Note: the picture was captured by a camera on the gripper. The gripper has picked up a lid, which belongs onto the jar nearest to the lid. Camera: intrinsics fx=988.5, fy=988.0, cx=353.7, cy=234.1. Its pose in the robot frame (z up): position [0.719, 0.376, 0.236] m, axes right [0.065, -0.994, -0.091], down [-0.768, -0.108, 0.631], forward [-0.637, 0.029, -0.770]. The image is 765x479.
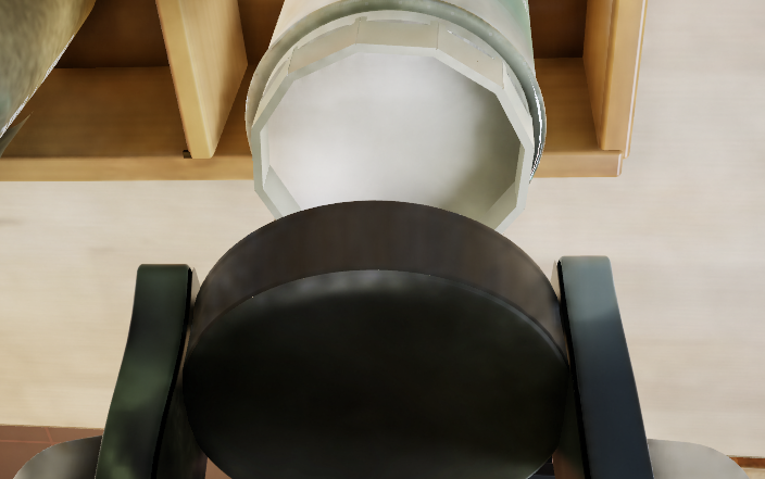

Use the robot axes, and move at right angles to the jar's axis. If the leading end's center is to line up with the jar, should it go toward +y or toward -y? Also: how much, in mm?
+y, 0.7 mm
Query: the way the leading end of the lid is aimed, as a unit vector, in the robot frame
[0.03, 0.06, -1.00]
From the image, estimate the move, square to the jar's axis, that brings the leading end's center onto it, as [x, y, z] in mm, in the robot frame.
[7.5, 0.7, 0.0]
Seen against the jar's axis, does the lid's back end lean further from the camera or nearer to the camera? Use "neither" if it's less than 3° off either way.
neither
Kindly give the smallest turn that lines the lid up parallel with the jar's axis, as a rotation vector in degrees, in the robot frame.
[-4, 1, 0]
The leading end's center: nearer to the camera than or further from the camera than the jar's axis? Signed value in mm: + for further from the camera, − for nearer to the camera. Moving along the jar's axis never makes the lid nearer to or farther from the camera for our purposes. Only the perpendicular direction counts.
7.5
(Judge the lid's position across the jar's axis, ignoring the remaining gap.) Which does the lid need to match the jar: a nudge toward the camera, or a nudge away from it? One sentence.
It needs a nudge toward the camera.
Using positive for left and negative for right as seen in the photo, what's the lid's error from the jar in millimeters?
-0.7 mm
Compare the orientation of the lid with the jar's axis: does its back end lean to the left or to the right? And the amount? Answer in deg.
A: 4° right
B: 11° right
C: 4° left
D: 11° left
A
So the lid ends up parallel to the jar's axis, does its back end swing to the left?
Yes
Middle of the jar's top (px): (389, 170)
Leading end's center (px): (376, 342)
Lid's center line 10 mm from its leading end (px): (375, 400)
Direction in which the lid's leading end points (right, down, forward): [0.03, -0.66, 0.75]
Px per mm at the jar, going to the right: 6.5
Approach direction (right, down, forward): [0.09, -0.63, 0.77]
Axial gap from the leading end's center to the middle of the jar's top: 29.9 mm
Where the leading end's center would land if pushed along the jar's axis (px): (390, 208)
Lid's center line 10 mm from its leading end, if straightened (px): (370, 398)
